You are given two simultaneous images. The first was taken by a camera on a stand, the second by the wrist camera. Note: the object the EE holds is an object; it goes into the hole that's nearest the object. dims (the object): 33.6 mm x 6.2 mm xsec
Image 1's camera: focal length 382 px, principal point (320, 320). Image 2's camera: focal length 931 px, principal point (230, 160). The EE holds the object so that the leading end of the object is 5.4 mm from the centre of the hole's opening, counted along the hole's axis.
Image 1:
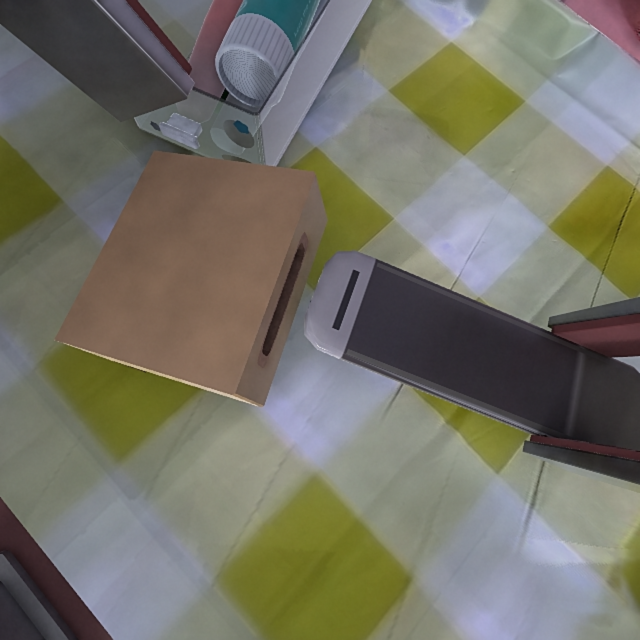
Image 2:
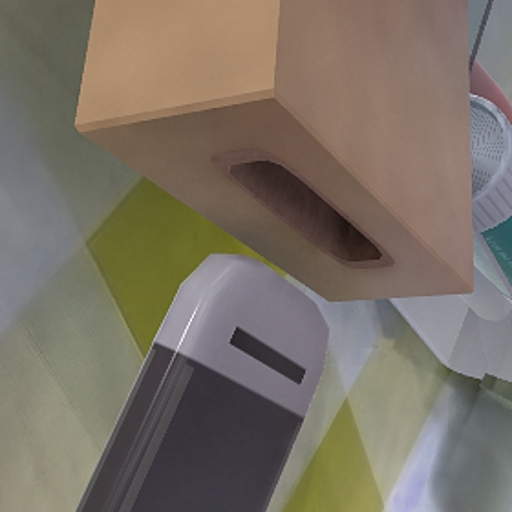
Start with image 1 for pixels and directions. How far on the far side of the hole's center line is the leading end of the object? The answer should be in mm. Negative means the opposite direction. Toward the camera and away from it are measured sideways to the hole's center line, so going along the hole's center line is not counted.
9.6
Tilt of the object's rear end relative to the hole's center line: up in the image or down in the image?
Down
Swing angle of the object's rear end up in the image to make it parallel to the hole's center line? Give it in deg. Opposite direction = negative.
10
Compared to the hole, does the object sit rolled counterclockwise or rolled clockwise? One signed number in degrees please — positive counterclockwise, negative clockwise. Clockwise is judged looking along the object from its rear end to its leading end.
1
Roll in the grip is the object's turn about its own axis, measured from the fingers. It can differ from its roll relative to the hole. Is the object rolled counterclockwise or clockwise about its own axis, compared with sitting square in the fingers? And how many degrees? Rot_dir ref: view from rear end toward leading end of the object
0 degrees
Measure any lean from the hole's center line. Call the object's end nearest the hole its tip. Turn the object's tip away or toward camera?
away
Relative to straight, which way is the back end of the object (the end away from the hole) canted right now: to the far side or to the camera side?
Far side
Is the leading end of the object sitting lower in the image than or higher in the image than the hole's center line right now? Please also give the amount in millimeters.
Higher, 4.2 mm
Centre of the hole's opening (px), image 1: (284, 297)
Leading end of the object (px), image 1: (315, 290)
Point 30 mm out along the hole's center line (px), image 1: (389, 321)
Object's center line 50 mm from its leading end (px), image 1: (462, 350)
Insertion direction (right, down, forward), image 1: [-0.94, -0.22, 0.26]
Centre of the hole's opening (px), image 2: (313, 217)
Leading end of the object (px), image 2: (281, 281)
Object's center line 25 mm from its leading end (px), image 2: (200, 466)
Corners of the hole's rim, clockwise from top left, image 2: (218, 166), (276, 158), (390, 258), (341, 262)
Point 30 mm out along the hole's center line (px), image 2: (300, 475)
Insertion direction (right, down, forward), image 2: [0.08, -0.91, 0.40]
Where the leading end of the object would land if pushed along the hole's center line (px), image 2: (283, 241)
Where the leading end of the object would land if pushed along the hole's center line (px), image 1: (298, 286)
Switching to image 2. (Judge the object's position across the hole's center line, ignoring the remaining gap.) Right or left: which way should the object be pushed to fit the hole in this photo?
It should be pushed to the right.
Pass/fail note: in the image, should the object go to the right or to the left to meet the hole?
To the right
